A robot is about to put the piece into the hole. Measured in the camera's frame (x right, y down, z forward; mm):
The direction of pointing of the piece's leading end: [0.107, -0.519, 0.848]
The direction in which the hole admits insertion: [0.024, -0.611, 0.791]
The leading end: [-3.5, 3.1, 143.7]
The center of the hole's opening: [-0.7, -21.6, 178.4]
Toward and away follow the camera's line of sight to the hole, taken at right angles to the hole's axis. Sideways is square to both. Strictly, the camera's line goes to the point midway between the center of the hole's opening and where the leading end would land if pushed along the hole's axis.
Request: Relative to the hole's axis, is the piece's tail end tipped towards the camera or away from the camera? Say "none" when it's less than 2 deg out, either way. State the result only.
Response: towards
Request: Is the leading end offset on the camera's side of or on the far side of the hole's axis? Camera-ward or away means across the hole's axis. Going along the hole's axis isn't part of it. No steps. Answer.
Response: camera's side
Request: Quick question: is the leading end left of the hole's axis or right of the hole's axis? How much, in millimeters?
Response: left, 1.9 mm
